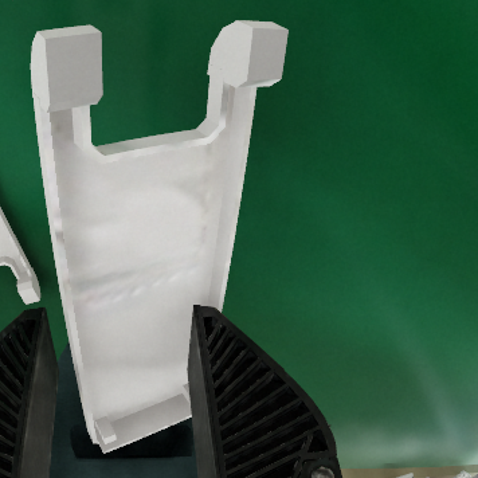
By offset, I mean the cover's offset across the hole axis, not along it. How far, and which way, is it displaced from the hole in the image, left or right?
3 mm right
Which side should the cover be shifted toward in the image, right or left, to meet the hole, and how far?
Left, 3 mm
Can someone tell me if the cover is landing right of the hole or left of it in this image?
It's landing right of it.
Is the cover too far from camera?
Yes
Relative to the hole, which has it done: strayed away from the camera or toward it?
away
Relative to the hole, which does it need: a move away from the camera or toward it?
toward
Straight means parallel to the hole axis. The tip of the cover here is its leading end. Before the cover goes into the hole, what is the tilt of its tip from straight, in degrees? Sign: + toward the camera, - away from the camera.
-4°
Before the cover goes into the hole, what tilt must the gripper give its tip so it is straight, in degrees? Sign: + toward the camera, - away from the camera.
+4°
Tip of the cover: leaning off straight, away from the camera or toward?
Away
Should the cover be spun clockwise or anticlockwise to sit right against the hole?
clockwise
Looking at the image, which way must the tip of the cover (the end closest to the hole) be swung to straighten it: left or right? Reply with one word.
left
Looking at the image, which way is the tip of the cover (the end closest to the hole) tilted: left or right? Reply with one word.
right
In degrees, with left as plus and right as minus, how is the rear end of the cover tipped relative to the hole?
+10°
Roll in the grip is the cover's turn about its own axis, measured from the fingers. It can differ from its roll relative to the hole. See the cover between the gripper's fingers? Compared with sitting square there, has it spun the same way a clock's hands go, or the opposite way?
It has spun the opposite way to a clock's hands, by 24°.
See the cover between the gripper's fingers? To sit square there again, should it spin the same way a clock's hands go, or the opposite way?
It should spin the same way as a clock's hands, by 24°.
